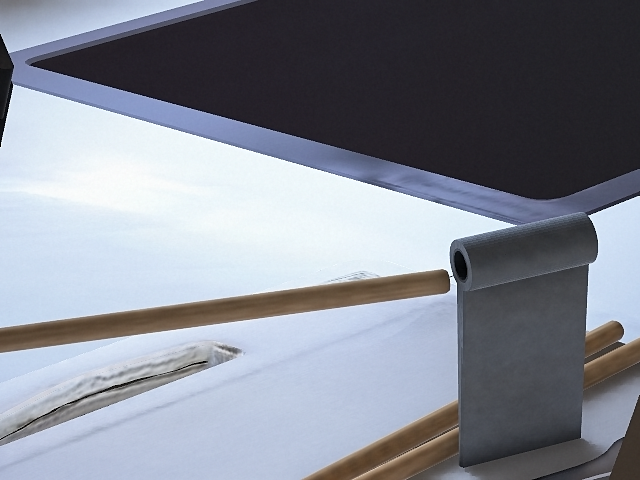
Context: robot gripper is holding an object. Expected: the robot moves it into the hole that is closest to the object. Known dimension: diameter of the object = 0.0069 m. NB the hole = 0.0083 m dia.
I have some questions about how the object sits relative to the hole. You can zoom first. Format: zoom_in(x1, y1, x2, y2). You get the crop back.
zoom_in(340, 210, 500, 370)
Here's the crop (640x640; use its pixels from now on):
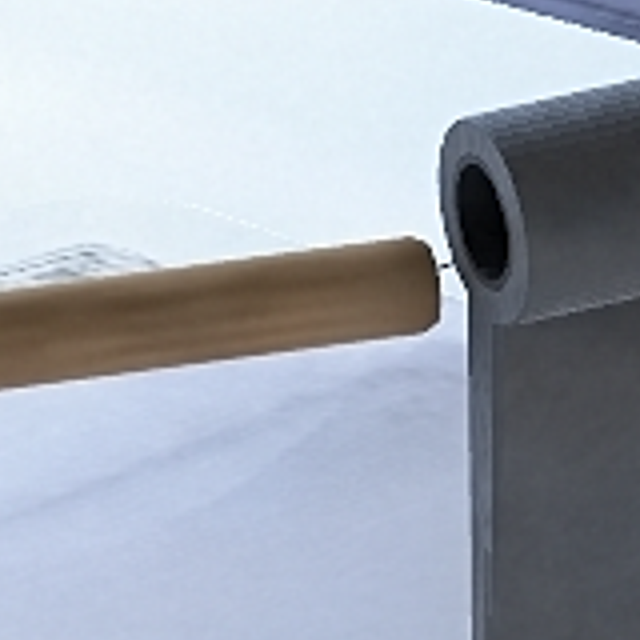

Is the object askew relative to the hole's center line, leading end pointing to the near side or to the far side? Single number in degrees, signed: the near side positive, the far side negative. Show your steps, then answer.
If it were straight, the object would be seen about 68° from end-on
It's seen about 77° from end-on
Its rear end leans 77 - 68 = 9° to the far side, so its leading end points to the near side
=> 9

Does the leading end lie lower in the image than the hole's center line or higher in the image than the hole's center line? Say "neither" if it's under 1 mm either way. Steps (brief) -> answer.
Leading end at x=432, y=283, hole at x=482, y=222
Gap along the axis ≈ 1.2 mm
Pushed straight in, it lands at x=447, y=279
Its miss has a component of 48.3 px toward the bottom of the picture
Scale that way ≈ 14.34 px/mm
Offset = 48.3 / 14.34 = 3.4 mm
=> Lower

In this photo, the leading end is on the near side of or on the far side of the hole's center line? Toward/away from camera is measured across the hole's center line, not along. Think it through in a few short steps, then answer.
Leading end at x=432, y=283, hole at x=482, y=222
Gap along the axis ≈ 1.2 mm
Pushed straight in, it lands at x=447, y=279
Its miss has a component of 46.9 px to the far side
Scale that way ≈ 5.36 px/mm
Offset = 46.9 / 5.36 = 8.8 mm
=> Far side

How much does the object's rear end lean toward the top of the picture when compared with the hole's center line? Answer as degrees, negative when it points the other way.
5
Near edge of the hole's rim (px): x=504, y=217
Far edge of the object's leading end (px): x=421, y=286
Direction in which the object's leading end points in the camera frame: [0.98, -0.13, 0.18]
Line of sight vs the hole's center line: 68 degrees
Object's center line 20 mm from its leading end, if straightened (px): x=170, y=341
